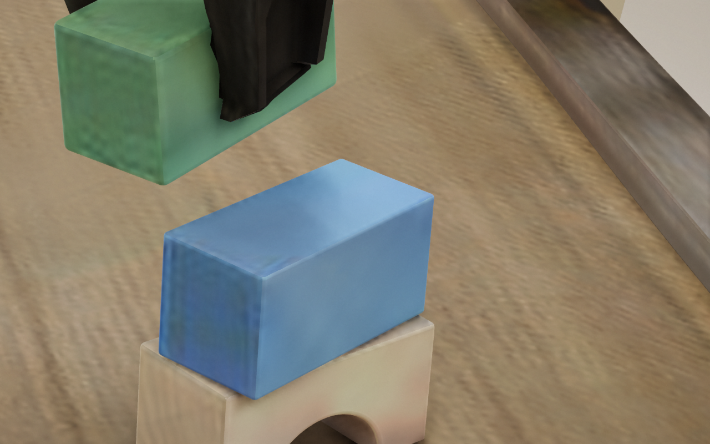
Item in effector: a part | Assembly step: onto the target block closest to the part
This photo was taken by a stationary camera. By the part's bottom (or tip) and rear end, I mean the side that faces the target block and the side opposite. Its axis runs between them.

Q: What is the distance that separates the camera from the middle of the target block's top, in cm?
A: 60.9 cm
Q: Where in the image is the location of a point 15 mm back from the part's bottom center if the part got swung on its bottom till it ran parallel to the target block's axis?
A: [206, 52]
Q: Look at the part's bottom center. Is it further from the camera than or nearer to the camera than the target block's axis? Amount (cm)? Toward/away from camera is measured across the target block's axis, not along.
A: 1.04 cm further
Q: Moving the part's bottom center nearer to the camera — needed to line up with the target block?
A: yes
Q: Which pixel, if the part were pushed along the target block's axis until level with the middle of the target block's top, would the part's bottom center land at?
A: [199, 186]
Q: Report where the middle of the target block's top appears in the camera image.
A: [302, 213]
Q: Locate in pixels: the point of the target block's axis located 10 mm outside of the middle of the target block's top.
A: [305, 170]
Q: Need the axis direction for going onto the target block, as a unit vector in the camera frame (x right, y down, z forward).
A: [-0.07, 0.90, 0.43]
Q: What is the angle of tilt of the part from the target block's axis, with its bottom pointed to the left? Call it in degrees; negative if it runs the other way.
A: -6
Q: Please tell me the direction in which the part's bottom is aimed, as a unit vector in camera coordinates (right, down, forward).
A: [0.03, 0.87, 0.48]
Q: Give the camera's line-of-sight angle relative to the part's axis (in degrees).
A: 63
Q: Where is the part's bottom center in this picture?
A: [203, 117]
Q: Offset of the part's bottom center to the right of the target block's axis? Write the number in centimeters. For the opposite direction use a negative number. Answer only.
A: -2.22
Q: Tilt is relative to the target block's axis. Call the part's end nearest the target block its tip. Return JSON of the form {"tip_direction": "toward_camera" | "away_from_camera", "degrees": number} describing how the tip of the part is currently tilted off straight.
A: {"tip_direction": "away_from_camera", "degrees": 4}
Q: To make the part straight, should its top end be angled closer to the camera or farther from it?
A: It should be angled farther from the camera.
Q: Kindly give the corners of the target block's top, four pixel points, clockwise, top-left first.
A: [159, 232], [336, 154], [438, 194], [263, 277]
